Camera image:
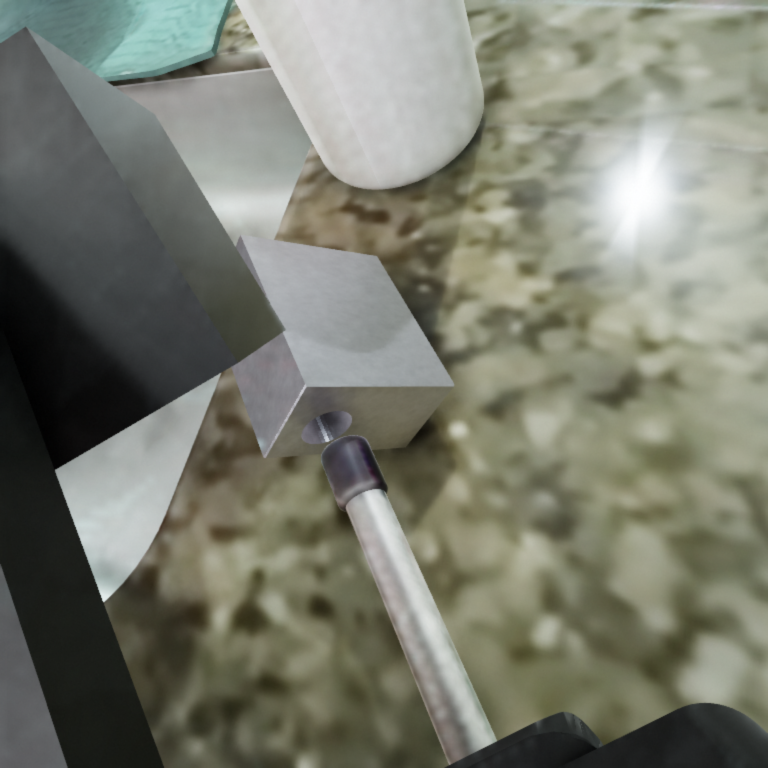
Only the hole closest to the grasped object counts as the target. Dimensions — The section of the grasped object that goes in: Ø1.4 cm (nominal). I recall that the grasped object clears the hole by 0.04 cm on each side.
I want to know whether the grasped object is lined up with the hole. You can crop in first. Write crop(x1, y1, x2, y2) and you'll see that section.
crop(190, 360, 430, 600)
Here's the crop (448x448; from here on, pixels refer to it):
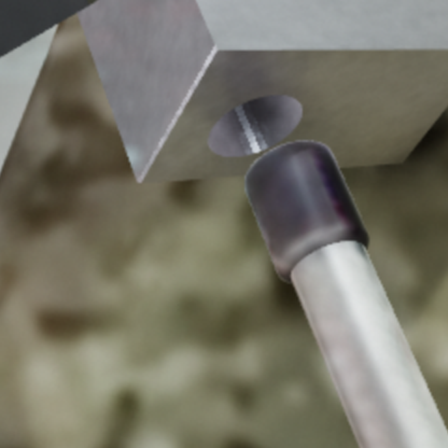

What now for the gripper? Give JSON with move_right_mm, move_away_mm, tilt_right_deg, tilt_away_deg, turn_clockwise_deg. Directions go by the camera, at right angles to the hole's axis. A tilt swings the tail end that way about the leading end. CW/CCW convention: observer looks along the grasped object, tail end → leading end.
{"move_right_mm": -1.8, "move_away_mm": -3.8, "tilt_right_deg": 1, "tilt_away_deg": 1, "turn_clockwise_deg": 0}
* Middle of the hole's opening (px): (255, 126)
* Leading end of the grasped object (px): (286, 164)
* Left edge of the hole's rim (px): (209, 147)
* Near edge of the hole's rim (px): (244, 102)
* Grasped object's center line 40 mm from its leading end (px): (389, 413)
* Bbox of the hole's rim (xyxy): [208, 95, 302, 157]
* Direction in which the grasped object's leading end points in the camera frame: [-0.37, -0.75, 0.55]
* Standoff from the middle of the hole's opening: 5.9 mm
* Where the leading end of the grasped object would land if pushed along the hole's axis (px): (272, 133)
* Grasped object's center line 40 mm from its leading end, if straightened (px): (396, 412)
